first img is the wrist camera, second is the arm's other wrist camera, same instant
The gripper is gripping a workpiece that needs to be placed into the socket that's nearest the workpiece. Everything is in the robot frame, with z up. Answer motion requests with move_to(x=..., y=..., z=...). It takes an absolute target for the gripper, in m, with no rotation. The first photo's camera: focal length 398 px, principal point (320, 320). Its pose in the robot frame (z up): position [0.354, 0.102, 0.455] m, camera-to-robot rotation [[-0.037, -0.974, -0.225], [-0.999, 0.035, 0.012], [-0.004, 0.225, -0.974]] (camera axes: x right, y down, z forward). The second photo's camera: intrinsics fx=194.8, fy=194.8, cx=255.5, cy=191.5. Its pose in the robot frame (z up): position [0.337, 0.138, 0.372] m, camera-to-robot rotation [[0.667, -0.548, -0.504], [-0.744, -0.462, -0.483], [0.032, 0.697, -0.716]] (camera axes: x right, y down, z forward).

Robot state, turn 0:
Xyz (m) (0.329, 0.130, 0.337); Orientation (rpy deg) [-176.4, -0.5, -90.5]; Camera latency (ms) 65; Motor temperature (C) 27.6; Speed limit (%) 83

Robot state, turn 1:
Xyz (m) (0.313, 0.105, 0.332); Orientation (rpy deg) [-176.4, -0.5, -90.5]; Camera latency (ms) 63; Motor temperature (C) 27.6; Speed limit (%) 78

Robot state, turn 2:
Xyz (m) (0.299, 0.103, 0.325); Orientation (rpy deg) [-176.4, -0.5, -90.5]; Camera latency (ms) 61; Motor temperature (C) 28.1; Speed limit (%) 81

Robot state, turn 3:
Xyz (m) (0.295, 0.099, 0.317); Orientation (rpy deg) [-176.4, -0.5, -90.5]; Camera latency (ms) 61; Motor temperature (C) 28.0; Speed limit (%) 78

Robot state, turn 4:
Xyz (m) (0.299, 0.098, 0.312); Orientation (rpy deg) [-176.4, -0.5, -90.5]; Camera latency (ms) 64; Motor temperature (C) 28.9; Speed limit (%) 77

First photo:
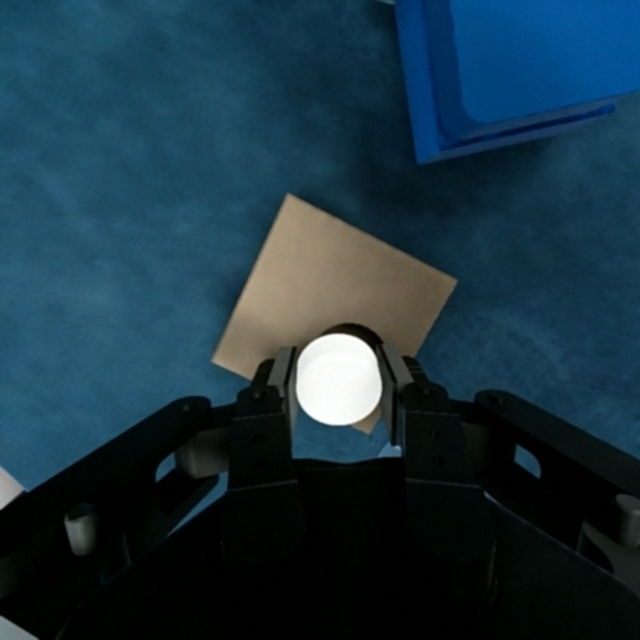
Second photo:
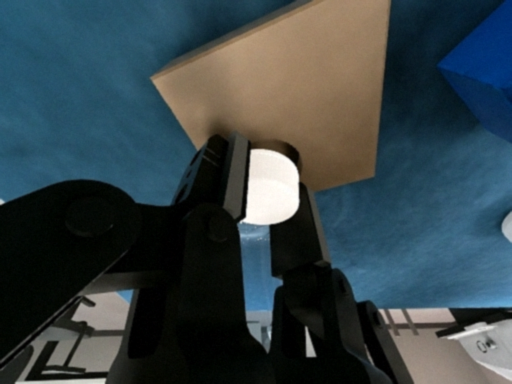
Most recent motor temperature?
28.9 C

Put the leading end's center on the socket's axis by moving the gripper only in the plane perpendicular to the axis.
move_to(x=0.299, y=0.093, z=0.312)

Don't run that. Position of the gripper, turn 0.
(0.329, 0.130, 0.337)

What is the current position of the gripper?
(0.299, 0.098, 0.312)

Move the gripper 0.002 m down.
move_to(x=0.299, y=0.098, z=0.310)
